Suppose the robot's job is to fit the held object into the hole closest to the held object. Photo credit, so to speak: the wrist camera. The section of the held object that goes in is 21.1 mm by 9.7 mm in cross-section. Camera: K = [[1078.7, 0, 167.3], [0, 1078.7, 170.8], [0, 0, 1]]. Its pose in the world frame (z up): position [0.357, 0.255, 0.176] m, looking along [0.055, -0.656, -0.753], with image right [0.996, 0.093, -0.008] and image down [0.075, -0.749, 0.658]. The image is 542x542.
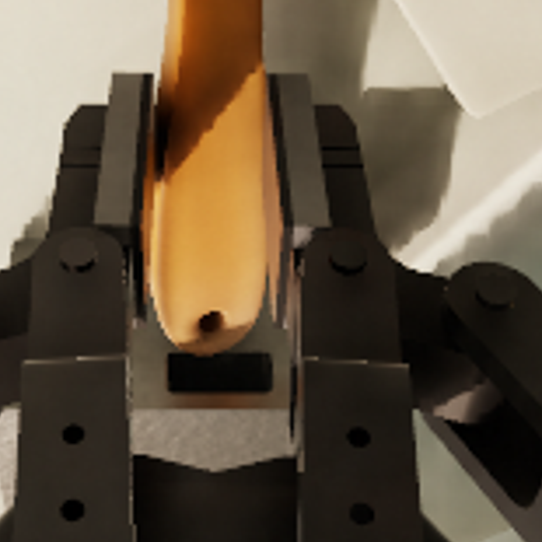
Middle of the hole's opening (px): (218, 372)
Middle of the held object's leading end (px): (207, 339)
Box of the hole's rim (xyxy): [163, 351, 274, 393]
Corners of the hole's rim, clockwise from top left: (164, 352), (271, 351), (274, 393), (163, 393)
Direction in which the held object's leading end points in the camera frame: [0.02, 0.72, 0.69]
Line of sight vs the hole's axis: 38 deg
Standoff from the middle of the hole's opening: 1.1 mm
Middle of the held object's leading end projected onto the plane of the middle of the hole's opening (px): (207, 343)
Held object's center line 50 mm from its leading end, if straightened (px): (208, 155)
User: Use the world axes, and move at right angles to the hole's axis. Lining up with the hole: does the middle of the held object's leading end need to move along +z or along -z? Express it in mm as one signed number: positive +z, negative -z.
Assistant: 7.6
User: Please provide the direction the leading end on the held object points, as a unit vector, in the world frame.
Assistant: [0.11, -0.99, -0.05]
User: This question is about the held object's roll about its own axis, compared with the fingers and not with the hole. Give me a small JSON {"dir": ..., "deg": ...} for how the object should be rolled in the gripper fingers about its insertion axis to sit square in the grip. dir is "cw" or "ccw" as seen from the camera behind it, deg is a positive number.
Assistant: {"dir": "cw", "deg": 14}
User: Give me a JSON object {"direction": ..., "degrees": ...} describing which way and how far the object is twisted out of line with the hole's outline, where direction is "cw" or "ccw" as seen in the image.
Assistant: {"direction": "ccw", "degrees": 14}
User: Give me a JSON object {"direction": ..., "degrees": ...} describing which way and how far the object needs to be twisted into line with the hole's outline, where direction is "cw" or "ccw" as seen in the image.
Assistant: {"direction": "cw", "degrees": 14}
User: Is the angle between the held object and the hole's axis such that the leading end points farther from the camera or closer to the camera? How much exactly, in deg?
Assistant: Farther, 3 deg
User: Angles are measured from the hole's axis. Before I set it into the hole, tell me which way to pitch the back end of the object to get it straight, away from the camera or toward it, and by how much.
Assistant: Away from the camera by 3°
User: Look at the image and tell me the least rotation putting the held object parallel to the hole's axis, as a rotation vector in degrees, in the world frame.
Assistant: [-3, 0, 0]
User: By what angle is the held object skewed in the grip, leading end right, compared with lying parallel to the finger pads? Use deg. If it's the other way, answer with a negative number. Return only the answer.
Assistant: 0
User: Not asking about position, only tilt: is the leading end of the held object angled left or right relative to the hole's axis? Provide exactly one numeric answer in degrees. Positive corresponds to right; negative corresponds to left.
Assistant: 0
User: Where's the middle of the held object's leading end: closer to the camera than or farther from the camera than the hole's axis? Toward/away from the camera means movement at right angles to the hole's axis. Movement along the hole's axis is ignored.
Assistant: Farther
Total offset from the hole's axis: 7.8 mm
